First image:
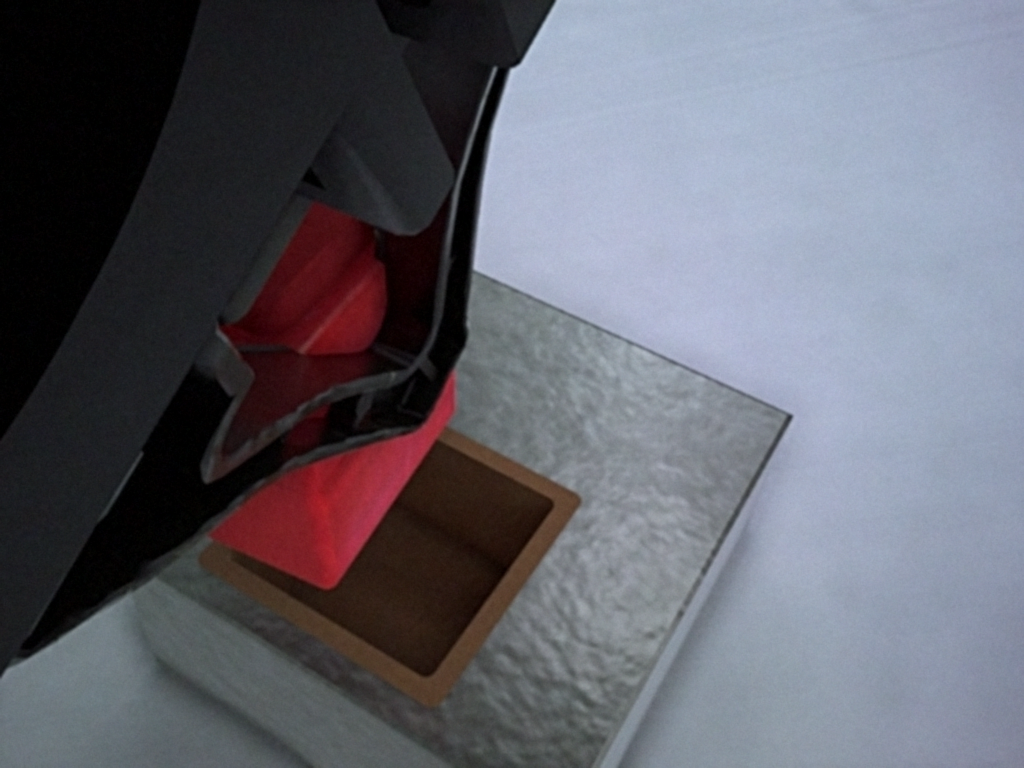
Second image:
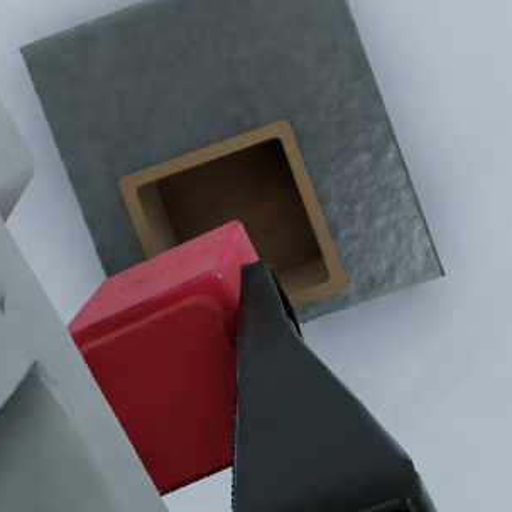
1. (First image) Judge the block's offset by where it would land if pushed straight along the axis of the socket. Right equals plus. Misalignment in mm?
-13.4 mm
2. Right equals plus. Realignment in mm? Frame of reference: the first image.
13.4 mm
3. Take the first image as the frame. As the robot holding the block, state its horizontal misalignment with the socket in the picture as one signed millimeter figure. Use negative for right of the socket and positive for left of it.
+13.4 mm
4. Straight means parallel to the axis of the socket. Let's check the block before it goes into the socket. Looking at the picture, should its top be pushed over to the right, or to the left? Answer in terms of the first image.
Right
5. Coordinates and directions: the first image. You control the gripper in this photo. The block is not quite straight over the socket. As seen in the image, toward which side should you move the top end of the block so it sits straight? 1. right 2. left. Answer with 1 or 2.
1
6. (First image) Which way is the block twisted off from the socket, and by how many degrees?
Counterclockwise, 5.7°
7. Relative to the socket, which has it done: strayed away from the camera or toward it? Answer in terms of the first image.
toward
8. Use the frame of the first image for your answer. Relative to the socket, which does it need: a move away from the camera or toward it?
away
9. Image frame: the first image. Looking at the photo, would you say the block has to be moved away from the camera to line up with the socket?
Yes
